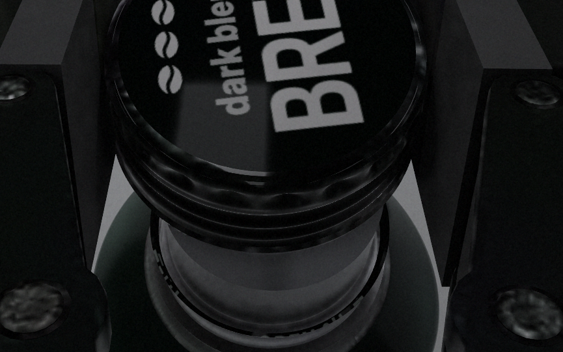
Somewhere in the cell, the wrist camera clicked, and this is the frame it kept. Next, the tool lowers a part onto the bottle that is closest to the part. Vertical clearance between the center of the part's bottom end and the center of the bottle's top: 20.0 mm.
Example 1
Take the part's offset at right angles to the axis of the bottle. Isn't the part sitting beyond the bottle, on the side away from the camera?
No

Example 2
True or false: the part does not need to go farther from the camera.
False

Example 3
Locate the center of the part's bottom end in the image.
[262, 123]

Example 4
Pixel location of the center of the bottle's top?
[272, 183]

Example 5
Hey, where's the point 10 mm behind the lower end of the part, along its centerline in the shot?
[264, 79]

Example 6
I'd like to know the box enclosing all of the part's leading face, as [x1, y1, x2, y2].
[116, 10, 409, 258]

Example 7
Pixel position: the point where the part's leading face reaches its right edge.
[409, 129]

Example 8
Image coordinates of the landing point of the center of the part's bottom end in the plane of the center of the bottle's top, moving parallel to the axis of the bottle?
[260, 193]
